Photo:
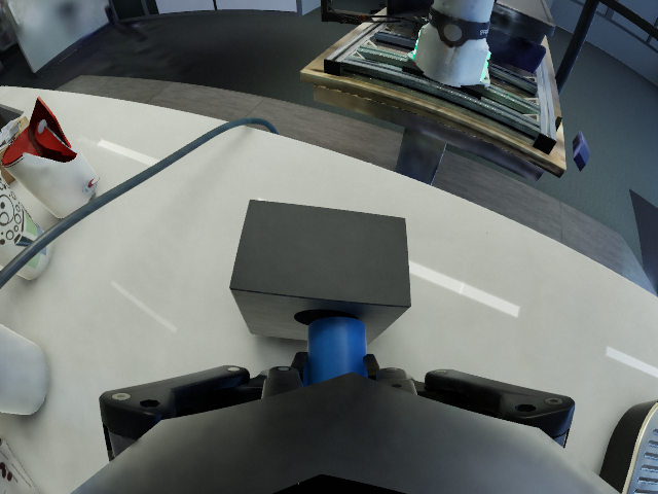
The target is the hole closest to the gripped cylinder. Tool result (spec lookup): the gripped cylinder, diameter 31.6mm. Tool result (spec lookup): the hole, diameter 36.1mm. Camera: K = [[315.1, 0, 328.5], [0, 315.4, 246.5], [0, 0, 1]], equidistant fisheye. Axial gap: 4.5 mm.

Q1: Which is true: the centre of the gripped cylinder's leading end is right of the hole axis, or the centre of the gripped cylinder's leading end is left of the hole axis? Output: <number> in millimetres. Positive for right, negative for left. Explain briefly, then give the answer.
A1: Leading end at (336, 327), hole at (326, 319)
Gap along the axis ≈ 4.5 mm
Pushed straight in, it lands at (337, 319)
Its miss has a component of 11.1 px right
Scale that way ≈ 1.81 px/mm
Offset = 11.1 / 1.81 = 6.1 mm
So: 6.1
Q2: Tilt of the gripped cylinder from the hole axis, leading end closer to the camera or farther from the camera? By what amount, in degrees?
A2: 6° farther
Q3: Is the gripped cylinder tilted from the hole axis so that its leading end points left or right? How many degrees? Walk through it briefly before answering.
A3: Leading end at (336, 327)
20 mm back along its center line: (337, 362)
If it were straight, that would be at (334, 363)
The difference has a component of 2.2 px right
At about 1.91 px/mm, that's 2.2 / 1.91 = 1.2 mm
Its rear end leans asin(1.2 / 20) = 3° that way, so its leading end points left
So: 3° left
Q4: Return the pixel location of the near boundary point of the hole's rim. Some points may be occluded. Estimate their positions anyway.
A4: (326, 309)
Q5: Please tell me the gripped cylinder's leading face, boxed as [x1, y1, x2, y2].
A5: [308, 315, 365, 336]
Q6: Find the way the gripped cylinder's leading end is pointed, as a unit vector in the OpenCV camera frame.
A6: [0.00, -0.81, 0.59]
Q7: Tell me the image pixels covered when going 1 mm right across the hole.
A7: 1.8
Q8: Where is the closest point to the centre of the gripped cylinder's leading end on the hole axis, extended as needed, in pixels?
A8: (325, 327)
